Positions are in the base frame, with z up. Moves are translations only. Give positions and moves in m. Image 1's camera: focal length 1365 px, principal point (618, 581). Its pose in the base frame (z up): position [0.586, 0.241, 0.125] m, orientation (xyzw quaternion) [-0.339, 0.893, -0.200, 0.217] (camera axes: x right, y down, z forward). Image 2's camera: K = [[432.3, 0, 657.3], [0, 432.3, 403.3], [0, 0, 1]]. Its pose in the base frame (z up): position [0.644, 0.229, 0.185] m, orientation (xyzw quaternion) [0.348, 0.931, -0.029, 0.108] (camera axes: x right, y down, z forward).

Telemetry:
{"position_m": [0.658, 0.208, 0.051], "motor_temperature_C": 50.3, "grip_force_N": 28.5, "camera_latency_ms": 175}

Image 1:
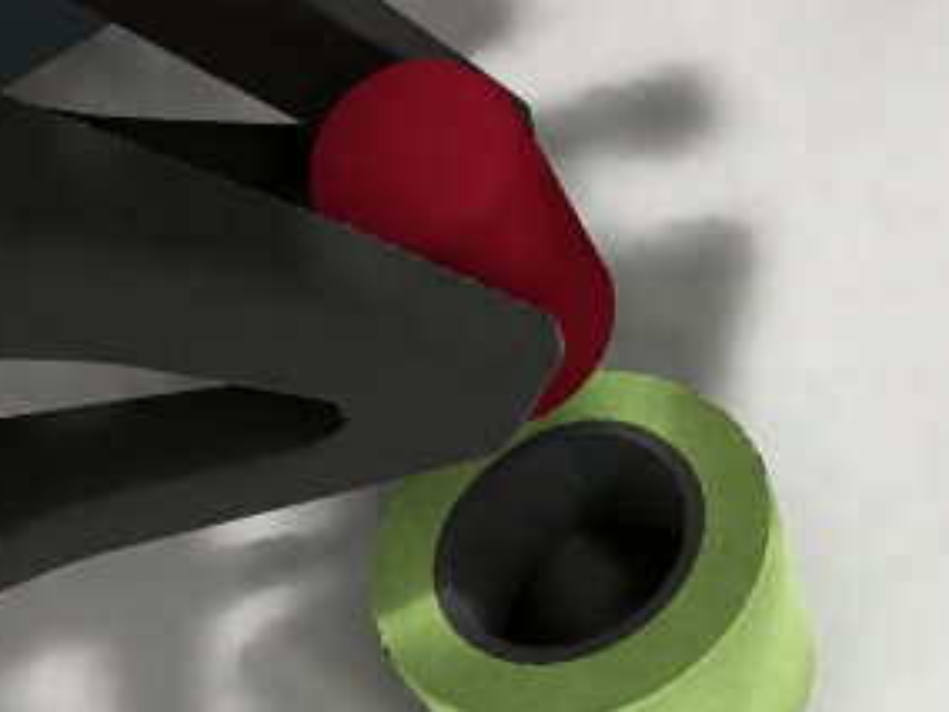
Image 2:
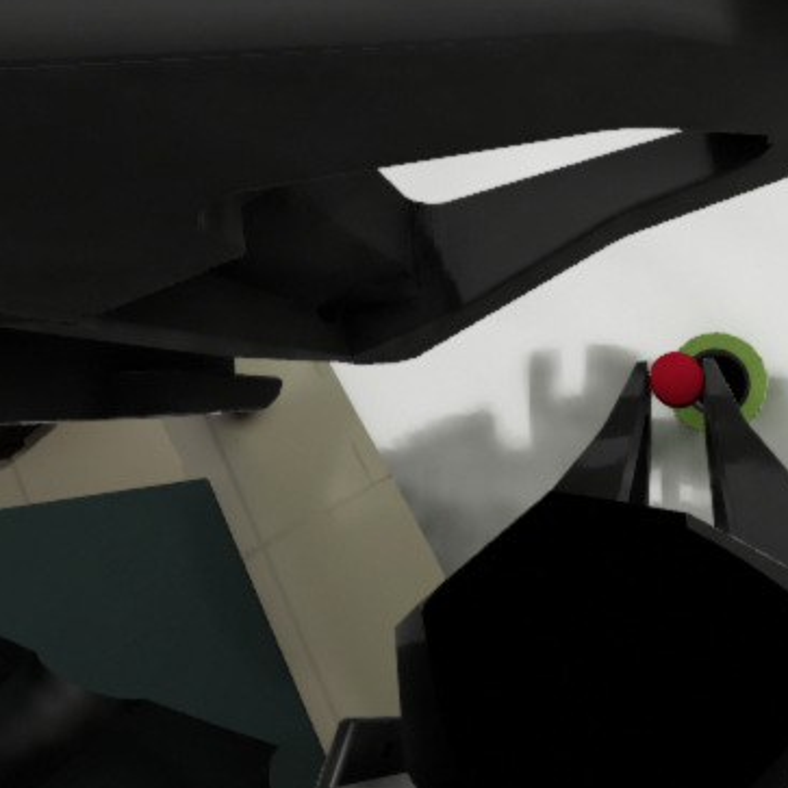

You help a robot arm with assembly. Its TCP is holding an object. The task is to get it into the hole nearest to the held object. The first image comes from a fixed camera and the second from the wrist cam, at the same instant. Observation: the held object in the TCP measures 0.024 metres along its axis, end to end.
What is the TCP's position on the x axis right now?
0.658

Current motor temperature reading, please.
50.3 C

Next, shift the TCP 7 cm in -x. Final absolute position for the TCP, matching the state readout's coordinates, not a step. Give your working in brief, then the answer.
Now at [0.658, 0.208, 0.051]
Move by [-0.070, 0.000, 0.000]
x: 0.658 - 0.070 = 0.588
y: 0.208 + 0.000 = 0.208
z: 0.051 + 0.000 = 0.051
Answer: [0.588, 0.208, 0.051]
